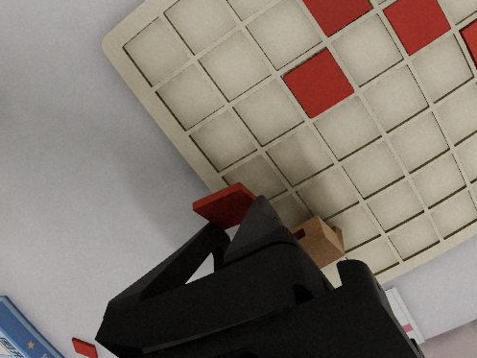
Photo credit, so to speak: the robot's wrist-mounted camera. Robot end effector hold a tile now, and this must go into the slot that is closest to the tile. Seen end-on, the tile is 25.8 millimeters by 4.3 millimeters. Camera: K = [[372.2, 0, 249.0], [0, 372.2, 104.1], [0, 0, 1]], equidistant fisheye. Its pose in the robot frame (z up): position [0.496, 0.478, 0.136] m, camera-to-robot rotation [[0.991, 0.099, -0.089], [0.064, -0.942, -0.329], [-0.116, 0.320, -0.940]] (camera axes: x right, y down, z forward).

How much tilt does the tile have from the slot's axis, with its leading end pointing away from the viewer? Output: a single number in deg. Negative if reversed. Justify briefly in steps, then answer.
Leading end at (244, 218)
20 mm back along its center line: (222, 201)
If it were straight, that would be at (219, 197)
The difference has a component of 4.1 px toward the viewer
At about 1.33 px/mm, that's 4.1 / 1.33 = 3.1 mm
Its back end leans asin(3.1 / 20) = 9° that way, so its leading end points away from the viewer
Answer: +9

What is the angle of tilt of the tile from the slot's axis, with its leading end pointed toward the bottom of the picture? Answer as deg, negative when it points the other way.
-1

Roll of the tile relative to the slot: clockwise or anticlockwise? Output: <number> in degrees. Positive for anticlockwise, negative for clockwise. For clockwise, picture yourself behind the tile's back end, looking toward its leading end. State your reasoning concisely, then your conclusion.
Across its leading end, its midline runs from (222, 227) to (267, 208)
Matched to the slot, that would run from (223, 229) to (267, 206)
So it's rolled about 7° clockwise
Answer: -7

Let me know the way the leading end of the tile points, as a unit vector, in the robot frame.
[0.50, -0.73, -0.46]

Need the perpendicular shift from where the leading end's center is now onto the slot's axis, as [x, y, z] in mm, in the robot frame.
[4.2, 1.9, 3.2]

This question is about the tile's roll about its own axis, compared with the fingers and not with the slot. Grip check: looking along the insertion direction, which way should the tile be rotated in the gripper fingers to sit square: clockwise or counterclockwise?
Counterclockwise

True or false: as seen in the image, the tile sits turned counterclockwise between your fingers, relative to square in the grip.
False

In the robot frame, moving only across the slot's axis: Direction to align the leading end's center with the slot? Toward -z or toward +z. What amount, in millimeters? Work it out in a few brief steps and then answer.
Move toward the bottom of the picture ≈ -1.7 mm, along [-0.53, -0.66, 0.53]
Move away from the viewer ≈ -5.3 mm, along [-0.61, -0.14, -0.78]
z: -1.7 × 0.53 + -5.3 × -0.78 = 3.2 mm
Answer: +z, 3.2 mm

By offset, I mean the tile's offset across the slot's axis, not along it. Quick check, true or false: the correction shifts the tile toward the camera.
True

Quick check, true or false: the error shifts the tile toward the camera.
False

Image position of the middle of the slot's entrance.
(283, 244)

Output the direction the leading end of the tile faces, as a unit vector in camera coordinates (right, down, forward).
[0.50, 0.59, 0.63]

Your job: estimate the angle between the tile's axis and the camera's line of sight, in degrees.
39°

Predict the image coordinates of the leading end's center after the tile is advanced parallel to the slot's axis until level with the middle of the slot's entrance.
(275, 242)
